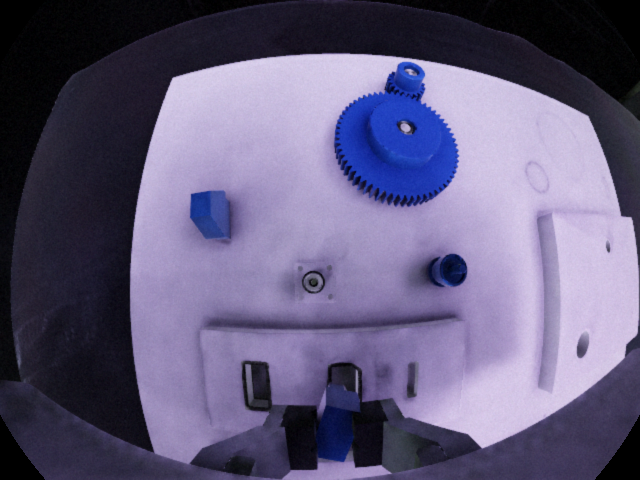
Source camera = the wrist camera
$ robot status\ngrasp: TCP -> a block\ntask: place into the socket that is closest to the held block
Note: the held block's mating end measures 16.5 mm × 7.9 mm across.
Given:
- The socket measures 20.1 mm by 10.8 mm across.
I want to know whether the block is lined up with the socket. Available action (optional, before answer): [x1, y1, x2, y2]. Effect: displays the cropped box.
[270, 350, 390, 470]
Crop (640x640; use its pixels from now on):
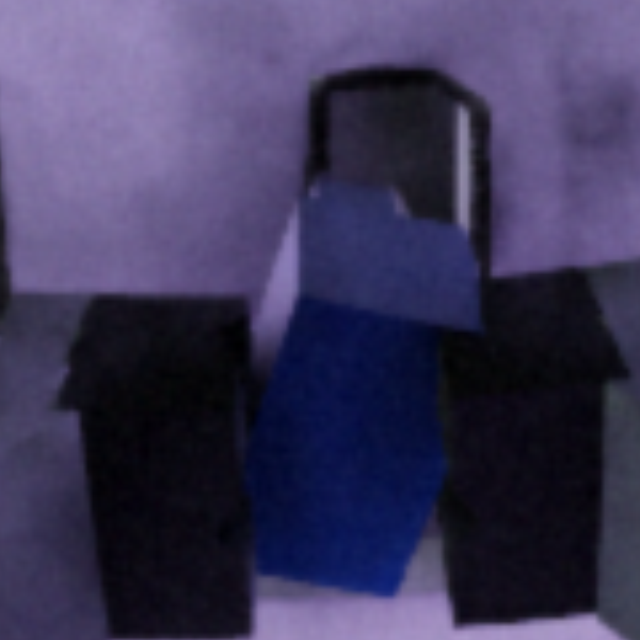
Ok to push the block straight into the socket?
Not yet. Roll the block 16° counterclockwise, as seen from its tail end. Move the block 5.4 mm right and 3.8 mm toward the camera. Then push it straight in.
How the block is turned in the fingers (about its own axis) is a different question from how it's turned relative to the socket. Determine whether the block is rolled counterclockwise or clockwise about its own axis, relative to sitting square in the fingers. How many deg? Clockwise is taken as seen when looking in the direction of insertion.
18° clockwise
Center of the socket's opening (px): [400, 205]
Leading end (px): [337, 271]
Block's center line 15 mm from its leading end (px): [342, 366]
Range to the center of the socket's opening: 10.9 cm
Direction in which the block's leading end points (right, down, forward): [0.03, 0.17, 0.98]
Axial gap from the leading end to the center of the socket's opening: 2.7 mm
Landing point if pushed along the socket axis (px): [336, 256]
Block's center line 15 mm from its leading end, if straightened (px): [344, 365]
